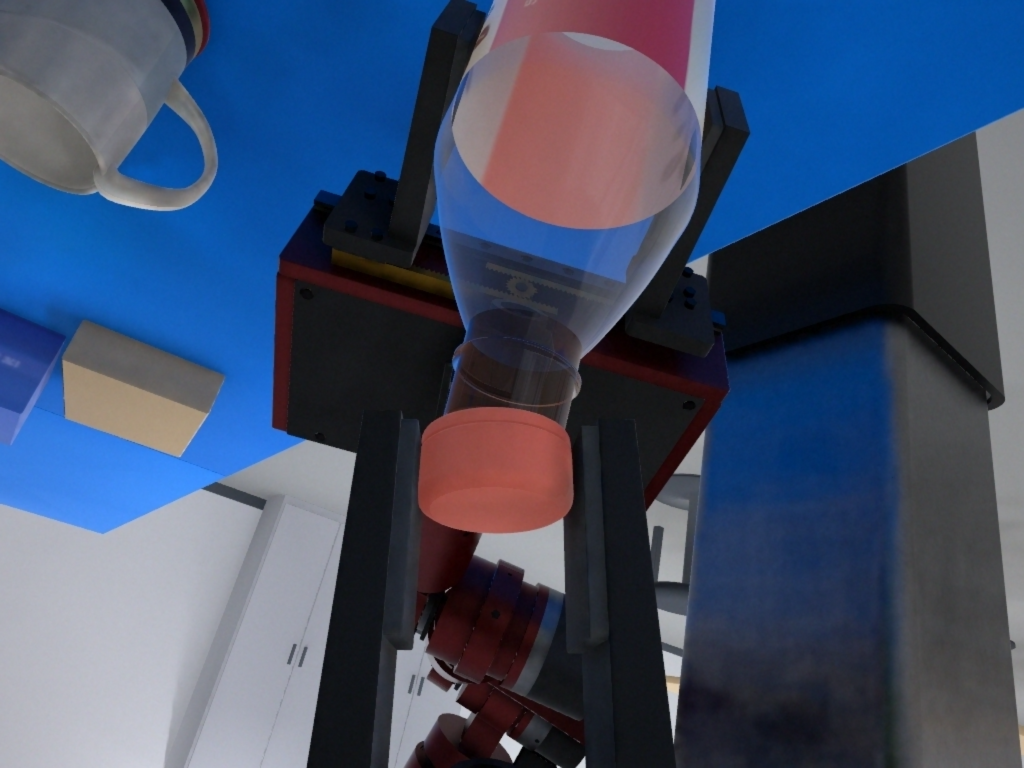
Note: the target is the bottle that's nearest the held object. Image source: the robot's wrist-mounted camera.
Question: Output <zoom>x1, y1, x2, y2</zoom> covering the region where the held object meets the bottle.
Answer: <zoom>350, 310, 570, 530</zoom>
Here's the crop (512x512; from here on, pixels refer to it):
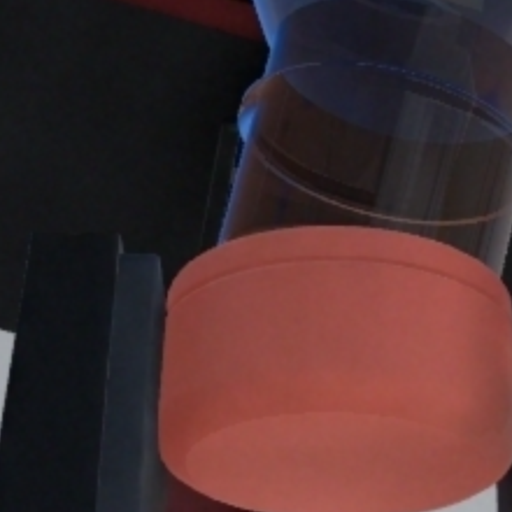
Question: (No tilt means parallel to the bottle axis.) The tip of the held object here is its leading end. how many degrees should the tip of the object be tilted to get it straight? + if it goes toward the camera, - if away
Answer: +6°
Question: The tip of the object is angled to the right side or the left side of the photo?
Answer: It is angled to the left side.
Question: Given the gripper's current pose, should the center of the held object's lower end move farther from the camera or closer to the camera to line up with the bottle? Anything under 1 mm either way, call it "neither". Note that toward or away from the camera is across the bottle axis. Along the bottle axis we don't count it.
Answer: Farther
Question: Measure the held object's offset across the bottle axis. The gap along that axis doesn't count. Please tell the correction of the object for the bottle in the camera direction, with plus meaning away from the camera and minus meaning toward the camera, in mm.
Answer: +5 mm
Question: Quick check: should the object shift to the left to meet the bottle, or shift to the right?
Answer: It should shift to the right.
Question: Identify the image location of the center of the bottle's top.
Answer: [354, 284]
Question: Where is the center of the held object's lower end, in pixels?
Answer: [340, 303]
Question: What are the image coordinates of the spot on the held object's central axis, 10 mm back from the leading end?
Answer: [337, 412]
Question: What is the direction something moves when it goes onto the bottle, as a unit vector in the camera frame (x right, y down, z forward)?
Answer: [0.21, -0.88, 0.43]
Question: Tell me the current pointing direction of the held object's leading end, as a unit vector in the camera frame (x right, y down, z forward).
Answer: [0.01, -0.86, 0.51]
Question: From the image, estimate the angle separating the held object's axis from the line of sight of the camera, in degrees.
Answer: 64°
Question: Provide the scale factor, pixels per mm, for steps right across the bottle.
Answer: 11.2
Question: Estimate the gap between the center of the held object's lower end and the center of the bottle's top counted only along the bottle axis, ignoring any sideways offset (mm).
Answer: 4 mm
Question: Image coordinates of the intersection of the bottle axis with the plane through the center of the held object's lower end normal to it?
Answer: [344, 324]
